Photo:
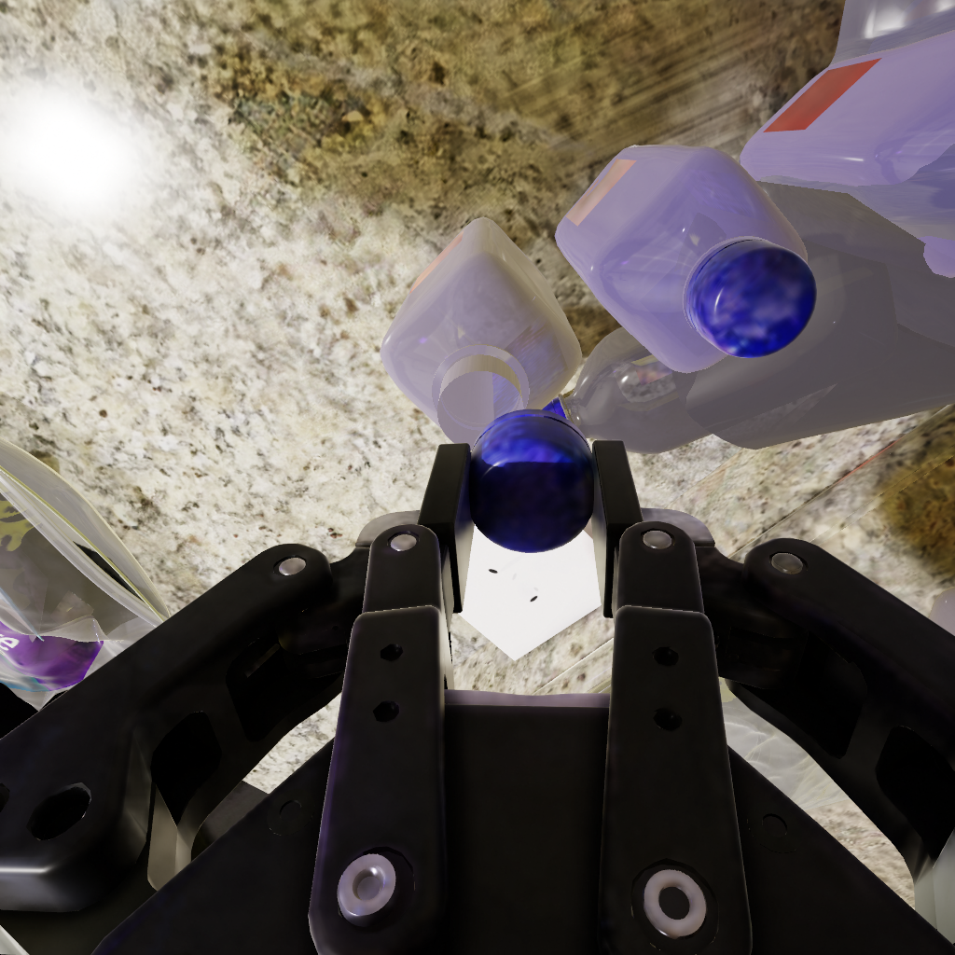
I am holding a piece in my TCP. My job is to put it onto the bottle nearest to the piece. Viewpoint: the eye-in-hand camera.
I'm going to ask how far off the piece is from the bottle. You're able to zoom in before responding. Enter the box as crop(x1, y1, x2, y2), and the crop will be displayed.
crop(370, 290, 680, 600)
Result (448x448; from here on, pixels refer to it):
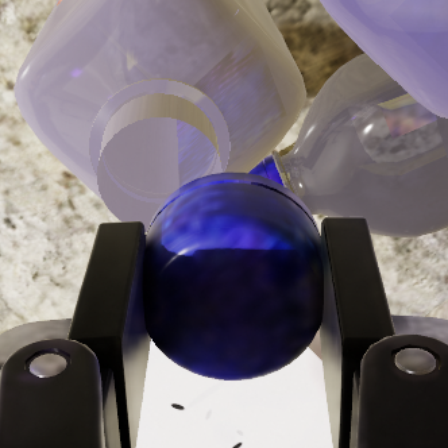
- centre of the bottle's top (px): (159, 177)
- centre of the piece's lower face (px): (232, 252)
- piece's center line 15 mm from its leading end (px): (231, 298)
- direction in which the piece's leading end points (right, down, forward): [0.09, -0.50, 0.86]
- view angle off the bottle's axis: 23°
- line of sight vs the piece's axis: 29°
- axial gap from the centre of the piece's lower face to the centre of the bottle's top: 33.1 mm
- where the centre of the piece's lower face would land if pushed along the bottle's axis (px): (219, 178)
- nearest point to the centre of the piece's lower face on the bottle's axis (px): (160, 251)
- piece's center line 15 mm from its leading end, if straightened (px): (239, 296)

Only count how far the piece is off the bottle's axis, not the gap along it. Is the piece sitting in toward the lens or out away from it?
out

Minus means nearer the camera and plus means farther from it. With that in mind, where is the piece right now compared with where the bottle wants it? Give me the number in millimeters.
+1.6 mm

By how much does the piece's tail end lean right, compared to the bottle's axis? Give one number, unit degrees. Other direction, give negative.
-5

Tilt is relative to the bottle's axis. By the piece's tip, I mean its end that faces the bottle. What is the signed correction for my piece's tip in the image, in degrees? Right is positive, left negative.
-5°

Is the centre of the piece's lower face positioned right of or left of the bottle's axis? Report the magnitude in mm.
right, 12.4 mm

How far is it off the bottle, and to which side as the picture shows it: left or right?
12.4 mm to the right

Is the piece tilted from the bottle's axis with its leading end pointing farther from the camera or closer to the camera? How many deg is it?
closer, 1°
